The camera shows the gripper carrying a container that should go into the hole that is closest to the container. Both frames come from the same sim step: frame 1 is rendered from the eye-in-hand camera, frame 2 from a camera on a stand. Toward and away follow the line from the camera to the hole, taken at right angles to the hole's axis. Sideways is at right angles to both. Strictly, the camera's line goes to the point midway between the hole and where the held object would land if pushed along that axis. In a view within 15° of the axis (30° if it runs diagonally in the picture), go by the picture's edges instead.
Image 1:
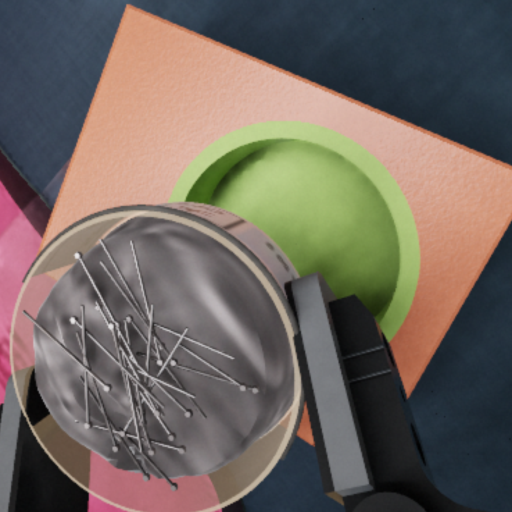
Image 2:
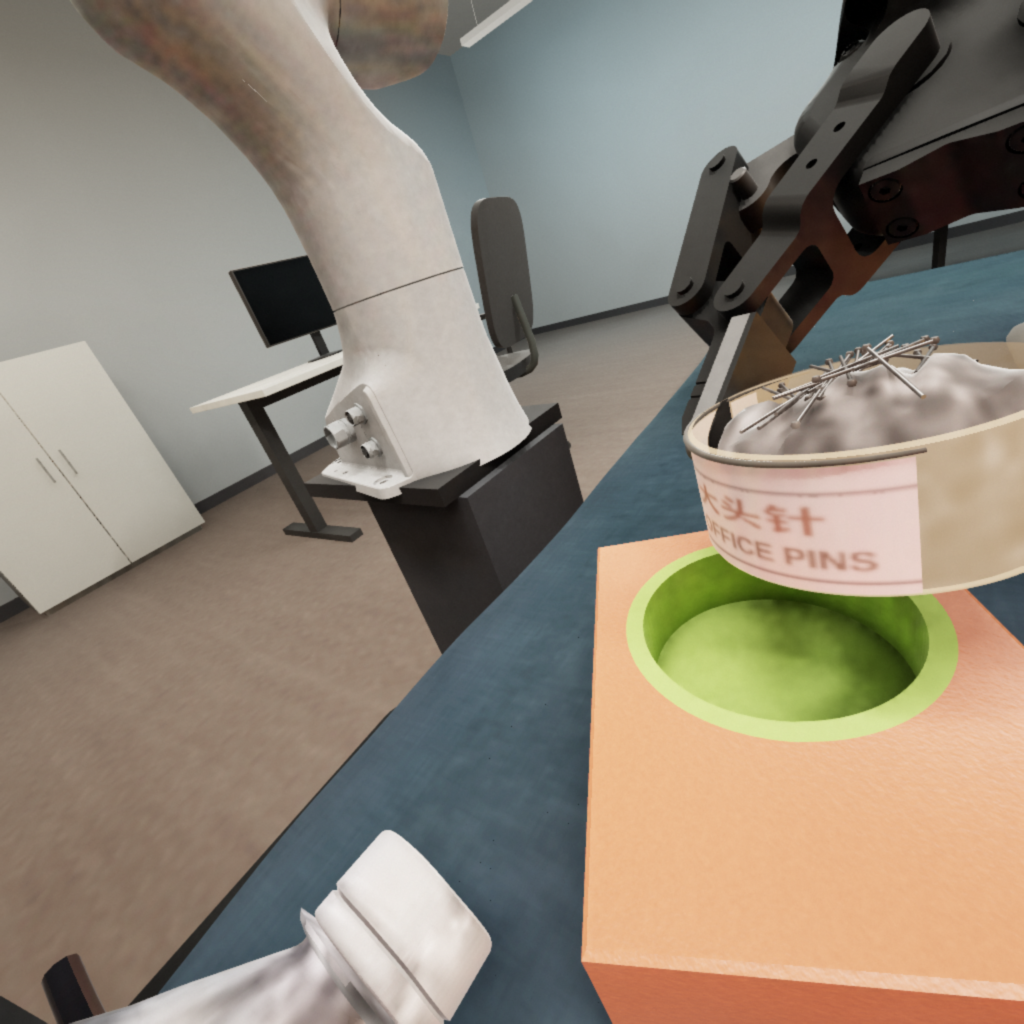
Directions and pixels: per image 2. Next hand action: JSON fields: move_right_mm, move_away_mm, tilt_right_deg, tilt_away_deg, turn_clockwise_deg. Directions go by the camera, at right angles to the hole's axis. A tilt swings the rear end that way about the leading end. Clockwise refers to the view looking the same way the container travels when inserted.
{"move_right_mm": -18.8, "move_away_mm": 1.4, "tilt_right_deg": 4, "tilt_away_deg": -4, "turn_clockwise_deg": 0}

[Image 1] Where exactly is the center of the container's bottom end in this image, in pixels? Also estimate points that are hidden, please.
(186, 329)

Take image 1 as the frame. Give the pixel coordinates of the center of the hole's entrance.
(278, 254)

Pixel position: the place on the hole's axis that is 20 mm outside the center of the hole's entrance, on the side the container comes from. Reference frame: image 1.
(256, 267)

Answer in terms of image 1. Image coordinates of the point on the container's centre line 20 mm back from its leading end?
(153, 358)

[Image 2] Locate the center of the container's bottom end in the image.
(861, 513)

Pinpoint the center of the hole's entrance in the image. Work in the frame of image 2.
(768, 616)

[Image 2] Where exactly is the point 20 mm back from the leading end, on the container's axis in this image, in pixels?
(852, 419)

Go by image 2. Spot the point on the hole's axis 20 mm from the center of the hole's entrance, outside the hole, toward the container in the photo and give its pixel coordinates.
(761, 551)

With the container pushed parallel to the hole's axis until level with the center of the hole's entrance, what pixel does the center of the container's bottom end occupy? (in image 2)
(860, 626)

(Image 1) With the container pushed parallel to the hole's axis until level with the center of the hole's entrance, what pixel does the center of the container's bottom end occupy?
(231, 299)
